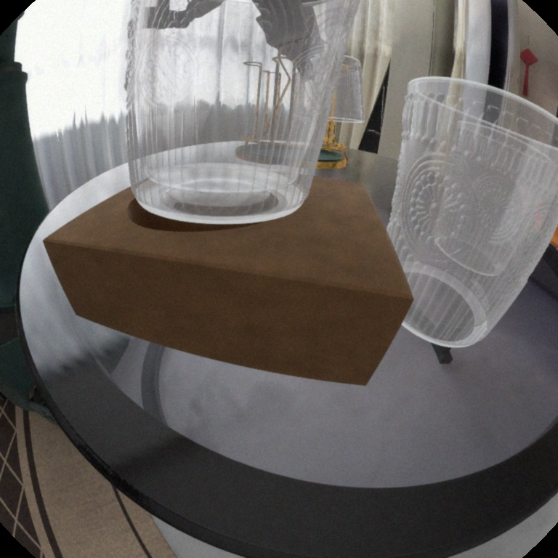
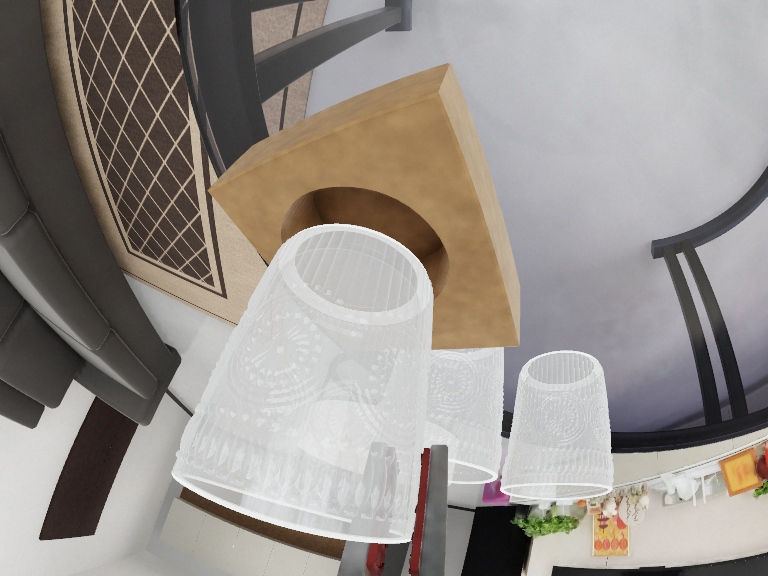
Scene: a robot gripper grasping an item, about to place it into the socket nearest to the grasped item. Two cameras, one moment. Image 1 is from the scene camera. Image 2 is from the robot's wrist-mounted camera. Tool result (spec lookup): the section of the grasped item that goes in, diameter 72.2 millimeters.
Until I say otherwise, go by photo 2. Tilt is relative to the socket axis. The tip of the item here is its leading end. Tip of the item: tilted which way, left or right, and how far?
5° to the left
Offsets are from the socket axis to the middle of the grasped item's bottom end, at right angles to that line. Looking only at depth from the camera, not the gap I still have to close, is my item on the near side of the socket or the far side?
It's on the far side.
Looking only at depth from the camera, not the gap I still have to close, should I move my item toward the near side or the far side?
Toward the near side.
